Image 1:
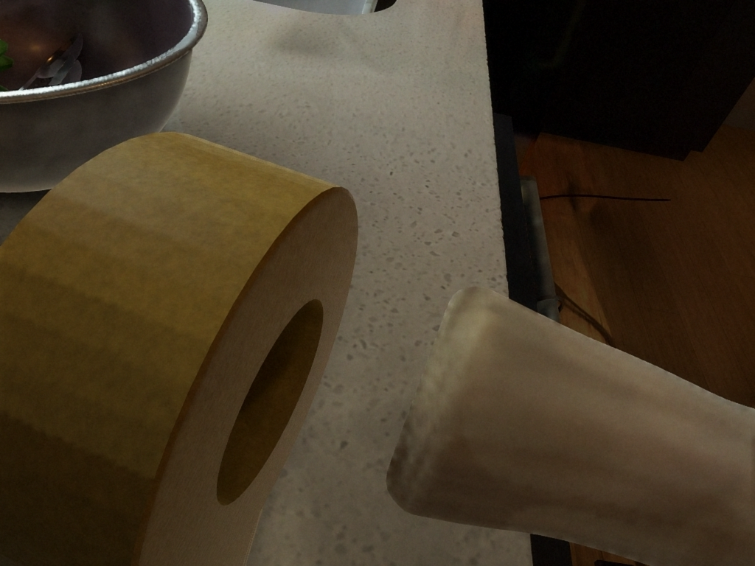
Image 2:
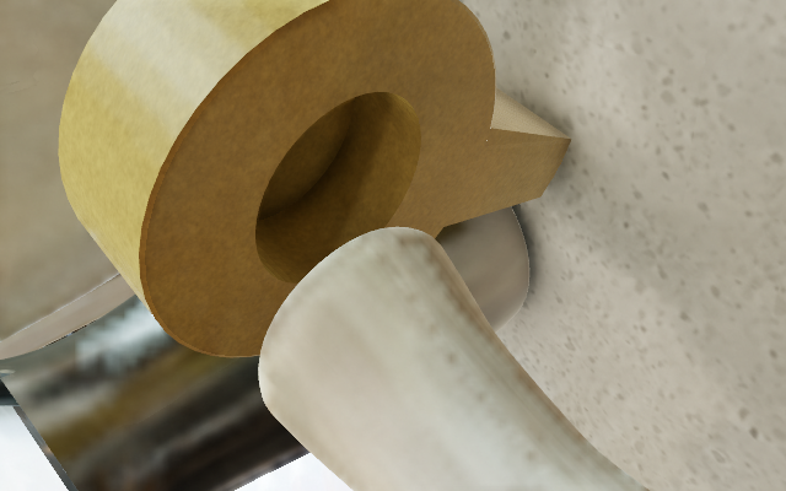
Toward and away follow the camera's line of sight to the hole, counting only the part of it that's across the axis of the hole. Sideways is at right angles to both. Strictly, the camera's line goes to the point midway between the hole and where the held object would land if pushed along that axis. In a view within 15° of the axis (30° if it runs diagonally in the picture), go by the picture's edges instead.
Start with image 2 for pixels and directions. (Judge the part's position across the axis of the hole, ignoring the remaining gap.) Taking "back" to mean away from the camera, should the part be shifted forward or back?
back
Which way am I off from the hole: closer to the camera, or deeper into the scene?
Closer to the camera.
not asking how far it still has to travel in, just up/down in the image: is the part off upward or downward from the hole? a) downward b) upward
a
